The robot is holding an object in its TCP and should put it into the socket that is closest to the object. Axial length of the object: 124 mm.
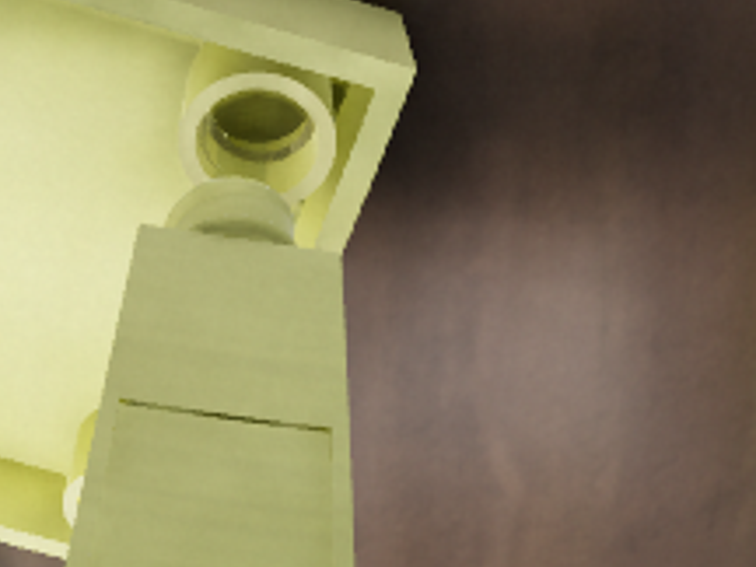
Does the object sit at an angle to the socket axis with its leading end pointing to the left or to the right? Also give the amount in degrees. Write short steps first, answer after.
Leading end at [234, 223]
50 mm back along its center line: [216, 429]
If it were straight, that would be at [222, 420]
The difference has a component of 5.6 px to the left
At about 7.46 px/mm, that's 5.6 / 7.46 = 0.8 mm
Its rear end leans asin(0.8 / 50) = 1° that way, so its leading end points to the right
Answer: 1 degree right

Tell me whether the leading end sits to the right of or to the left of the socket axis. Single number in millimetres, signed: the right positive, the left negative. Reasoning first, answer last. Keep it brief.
Leading end at [234, 223], socket at [256, 144]
Gap along the axis ≈ 35.2 mm
Pushed straight in, it lands at [240, 129]
Its miss has a component of 17.0 px to the left
Scale that way ≈ 5.0 px/mm
Offset = 17.0 / 5.0 = 3.4 mm
Answer: -3.4

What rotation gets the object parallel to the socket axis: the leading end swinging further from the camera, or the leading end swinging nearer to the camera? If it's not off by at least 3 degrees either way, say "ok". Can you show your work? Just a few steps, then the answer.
Leading end at [234, 223]
50 mm back along its center line: [216, 429]
If it were straight, that would be at [222, 420]
The difference has a component of 9.5 px further from the camera
At about 5.38 px/mm, that's 9.5 / 5.38 = 1.8 mm
Its rear end leans asin(1.8 / 50) = 2° that way, so its leading end points nearer to the camera
Answer: ok

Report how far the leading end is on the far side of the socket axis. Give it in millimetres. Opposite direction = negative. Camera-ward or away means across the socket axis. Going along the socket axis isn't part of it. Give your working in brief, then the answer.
Leading end at [234, 223], socket at [256, 144]
Gap along the axis ≈ 35.2 mm
Pushed straight in, it lands at [240, 129]
Its miss has a component of 14.8 px nearer to the camera
Scale that way ≈ 4.42 px/mm
Offset = 14.8 / 4.42 = 3.3 mm
Answer: -3.3

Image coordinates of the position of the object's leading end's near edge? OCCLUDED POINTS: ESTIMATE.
[237, 172]

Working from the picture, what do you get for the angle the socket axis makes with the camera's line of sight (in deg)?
28

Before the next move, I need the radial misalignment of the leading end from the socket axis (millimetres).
4.8
